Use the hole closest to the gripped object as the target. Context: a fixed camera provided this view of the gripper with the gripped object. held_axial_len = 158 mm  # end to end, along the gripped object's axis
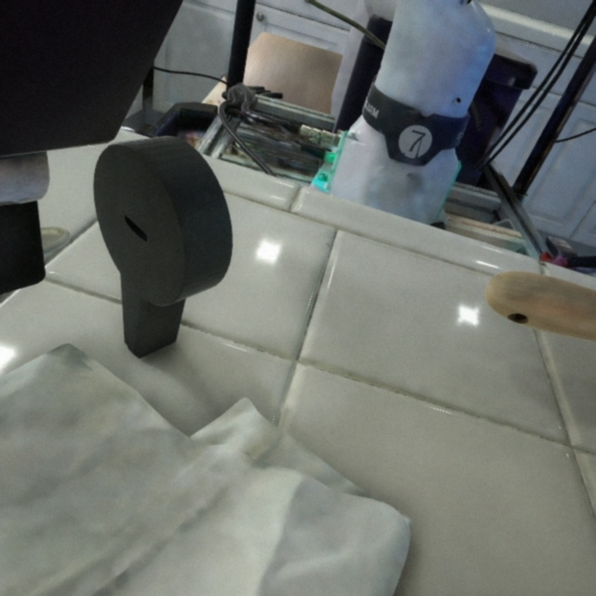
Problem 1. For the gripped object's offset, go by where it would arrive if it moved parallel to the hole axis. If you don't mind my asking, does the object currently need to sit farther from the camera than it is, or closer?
farther
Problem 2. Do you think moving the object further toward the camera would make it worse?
Yes
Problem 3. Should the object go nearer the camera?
No
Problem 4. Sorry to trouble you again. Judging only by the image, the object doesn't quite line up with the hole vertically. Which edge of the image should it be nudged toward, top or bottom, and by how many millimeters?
Bottom, 3.1 mm
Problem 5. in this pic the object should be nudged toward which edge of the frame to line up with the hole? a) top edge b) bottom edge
b
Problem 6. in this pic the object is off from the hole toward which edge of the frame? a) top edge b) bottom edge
a
